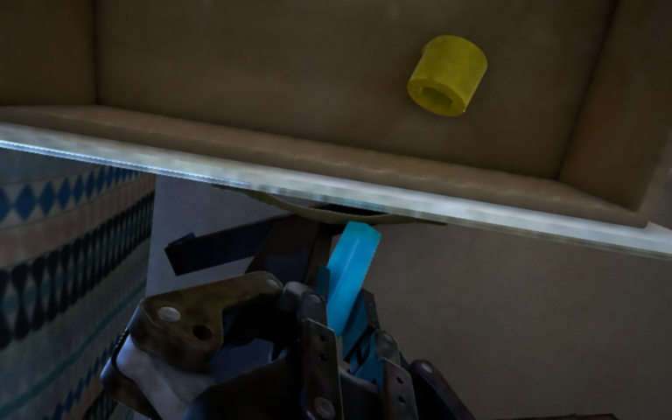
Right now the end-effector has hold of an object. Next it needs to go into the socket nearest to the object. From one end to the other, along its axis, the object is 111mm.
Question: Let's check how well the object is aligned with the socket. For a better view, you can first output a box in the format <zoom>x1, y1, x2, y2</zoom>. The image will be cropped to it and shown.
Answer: <zoom>190, 0, 600, 410</zoom>
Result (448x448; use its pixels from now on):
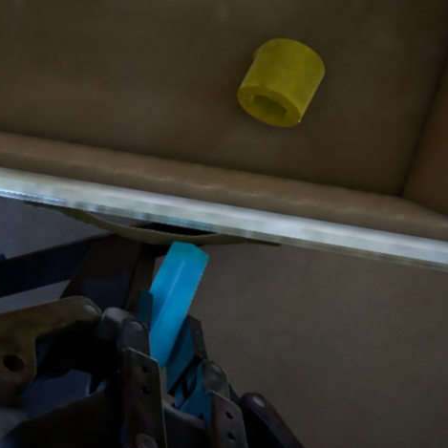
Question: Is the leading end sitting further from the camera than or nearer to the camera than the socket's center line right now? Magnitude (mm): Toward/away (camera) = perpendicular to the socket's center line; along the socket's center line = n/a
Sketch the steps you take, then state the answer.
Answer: Leading end at [190, 251], socket at [267, 107]
Gap along the axis ≈ 91.3 mm
Pushed straight in, it lands at [268, 105]
Its miss has a component of 2.3 px nearer to the camera
Scale that way ≈ 0.89 px/mm
Offset = 2.3 / 0.89 = 2.6 mm
So: 2.6 mm nearer
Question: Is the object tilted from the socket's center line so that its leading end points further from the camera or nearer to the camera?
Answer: further
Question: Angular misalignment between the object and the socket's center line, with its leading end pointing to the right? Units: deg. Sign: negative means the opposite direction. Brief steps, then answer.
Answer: Leading end at [190, 251]
50 mm back along its center line: [152, 339]
If it were straight, that would be at [144, 337]
The difference has a component of 7.7 px to the right
At about 2.05 px/mm, that's 7.7 / 2.05 = 3.8 mm
Its tail end leans asin(3.8 / 50) = 4° that way, so its leading end points to the left
So: -4
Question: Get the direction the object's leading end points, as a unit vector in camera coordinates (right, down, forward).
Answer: [0.39, -0.80, 0.46]
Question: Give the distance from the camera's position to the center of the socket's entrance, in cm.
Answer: 24.3 cm
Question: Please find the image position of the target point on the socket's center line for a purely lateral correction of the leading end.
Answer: [190, 252]
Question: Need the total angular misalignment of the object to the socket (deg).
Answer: 22
